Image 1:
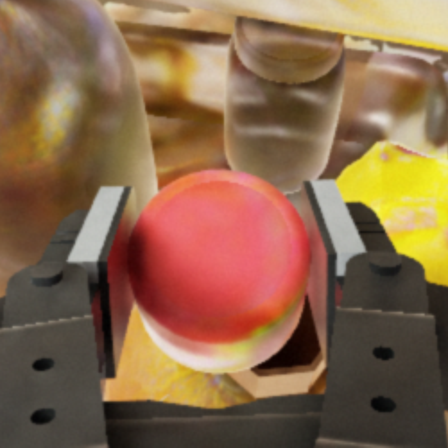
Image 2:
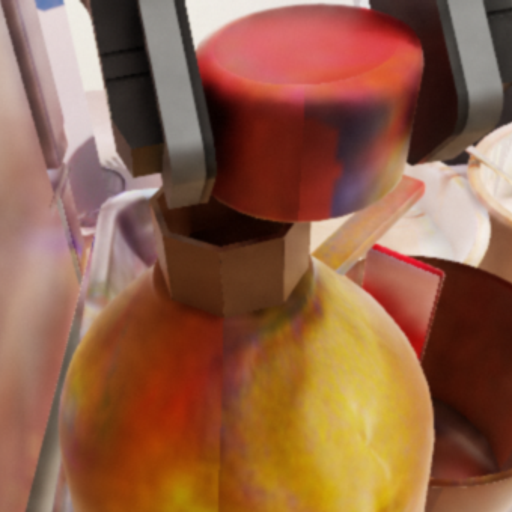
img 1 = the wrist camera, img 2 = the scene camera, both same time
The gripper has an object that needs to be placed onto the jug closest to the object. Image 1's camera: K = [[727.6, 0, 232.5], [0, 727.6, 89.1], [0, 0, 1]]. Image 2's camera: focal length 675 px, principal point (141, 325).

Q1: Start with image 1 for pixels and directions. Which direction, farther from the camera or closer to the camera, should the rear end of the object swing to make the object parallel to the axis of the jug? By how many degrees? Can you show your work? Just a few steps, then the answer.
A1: If it were straight, the object would be seen about 22° from end-on
It's seen about 21° from end-on
Its rear end leans 22 - 21 = 1° closer to the camera, so its lower end points farther from the camera
So: Farther, 1 deg

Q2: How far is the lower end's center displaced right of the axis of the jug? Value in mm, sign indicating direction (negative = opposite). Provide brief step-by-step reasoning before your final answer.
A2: Lower end at (220, 288), jug at (277, 308)
Gap along the axis ≈ 6.2 mm
Pushed straight on, it lands at (220, 299)
Its miss has a component of 57.2 px left
Scale that way ≈ 4.54 px/mm
Offset = 57.2 / 4.54 = 12.6 mm
So: -12.6

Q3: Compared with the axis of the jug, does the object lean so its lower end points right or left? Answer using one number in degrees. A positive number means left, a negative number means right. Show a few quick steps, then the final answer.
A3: Lower end at (220, 288)
20 mm back along its center line: (219, 249)
If it were straight, that would be at (220, 248)
The difference has a component of 0.5 px left
At about 5.19 px/mm, that's 0.5 / 5.19 = 0.1 mm
Its rear end leans asin(0.1 / 20) = 0° that way
So: 0

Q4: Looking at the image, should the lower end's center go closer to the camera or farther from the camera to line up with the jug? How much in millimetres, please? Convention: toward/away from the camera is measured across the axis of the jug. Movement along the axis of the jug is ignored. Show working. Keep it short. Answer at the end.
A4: Image 1: lower end at (220, 288), jug at (277, 308)
Image 2: lower end at (297, 164), jug at (227, 199)
Let g be the gap along the axis, d the offset away from image 1's camera, and s the offset to the right in image 1
s ≈ -12.6 mm
In image 1 it looks 1.8 mm out along the axis: 0.36 g + 0.93 d + 0.1 s = 1.8
In image 2 it looks 5.0 mm out along the axis: 0.81 g - 0.59 d - 0.04 s = 5.0
Solving: g = 6.2 mm, d = 0.9 mm
So: Closer, 0.9 mm
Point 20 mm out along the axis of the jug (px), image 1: (283, 271)
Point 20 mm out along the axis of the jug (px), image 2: (222, 100)
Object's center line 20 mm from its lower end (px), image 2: (301, 55)
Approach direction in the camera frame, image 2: [0.14, 0.68, 0.72]
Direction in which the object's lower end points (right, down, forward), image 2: [0.13, 0.69, 0.71]
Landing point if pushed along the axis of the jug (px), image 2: (296, 193)
